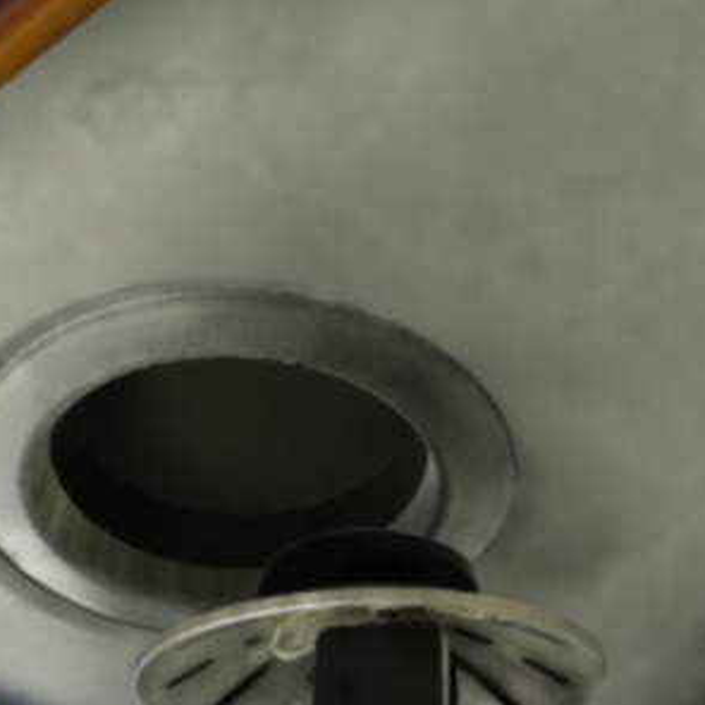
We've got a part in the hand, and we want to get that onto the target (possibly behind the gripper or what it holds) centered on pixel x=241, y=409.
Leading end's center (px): [367, 574]
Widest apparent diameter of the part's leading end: 198 px
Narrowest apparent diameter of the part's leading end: 94 px
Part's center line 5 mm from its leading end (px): [367, 597]
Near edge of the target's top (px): [230, 260]
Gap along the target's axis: 47.9 mm
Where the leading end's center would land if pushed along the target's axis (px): [353, 394]
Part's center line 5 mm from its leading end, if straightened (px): [369, 596]
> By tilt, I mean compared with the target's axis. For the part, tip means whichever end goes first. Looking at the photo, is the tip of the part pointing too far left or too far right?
It's pointing too far right.
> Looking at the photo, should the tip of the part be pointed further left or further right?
It should be pointed further left.
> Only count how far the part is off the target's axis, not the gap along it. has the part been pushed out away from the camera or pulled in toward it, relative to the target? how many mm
pulled in toward the camera, 4.3 mm
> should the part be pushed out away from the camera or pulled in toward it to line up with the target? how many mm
pushed out away from the camera, 4.3 mm
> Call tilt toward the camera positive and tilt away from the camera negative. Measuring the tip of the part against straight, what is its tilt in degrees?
+3°
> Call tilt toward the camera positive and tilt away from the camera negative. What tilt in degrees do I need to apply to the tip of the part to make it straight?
-3°
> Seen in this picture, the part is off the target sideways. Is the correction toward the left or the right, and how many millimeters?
Toward the left, 26.1 mm
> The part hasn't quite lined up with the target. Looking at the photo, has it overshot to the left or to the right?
It has overshot to the right.
